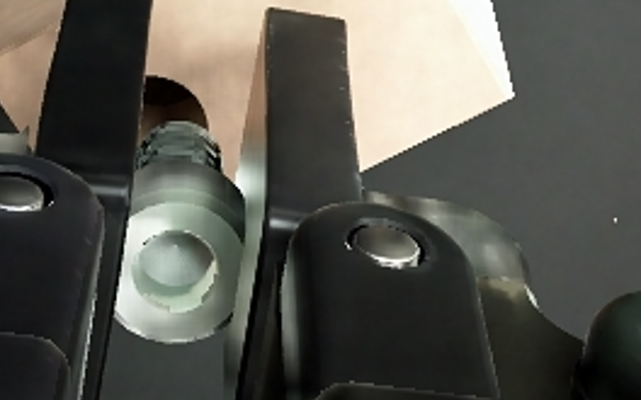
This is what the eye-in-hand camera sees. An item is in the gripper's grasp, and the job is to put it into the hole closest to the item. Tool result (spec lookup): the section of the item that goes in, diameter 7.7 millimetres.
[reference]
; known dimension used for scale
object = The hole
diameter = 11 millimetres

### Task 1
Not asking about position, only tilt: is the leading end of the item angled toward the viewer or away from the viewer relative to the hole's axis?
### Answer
Away
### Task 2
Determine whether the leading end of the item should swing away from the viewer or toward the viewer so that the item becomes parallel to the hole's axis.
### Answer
Toward
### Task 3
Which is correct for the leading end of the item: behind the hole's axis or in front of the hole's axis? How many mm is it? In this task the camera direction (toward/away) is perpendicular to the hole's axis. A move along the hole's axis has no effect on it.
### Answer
2.1 mm in front
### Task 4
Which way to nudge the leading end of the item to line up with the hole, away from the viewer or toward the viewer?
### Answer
Away
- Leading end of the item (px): (178, 162)
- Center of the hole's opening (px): (149, 128)
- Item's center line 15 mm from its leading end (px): (176, 224)
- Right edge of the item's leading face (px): (222, 167)
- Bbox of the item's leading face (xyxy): [135, 120, 222, 204]
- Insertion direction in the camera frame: [0.00, -0.34, 0.94]
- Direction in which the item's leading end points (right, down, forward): [-0.04, -0.16, 0.99]
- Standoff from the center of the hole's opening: 9.5 mm
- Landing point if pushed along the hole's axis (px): (183, 111)
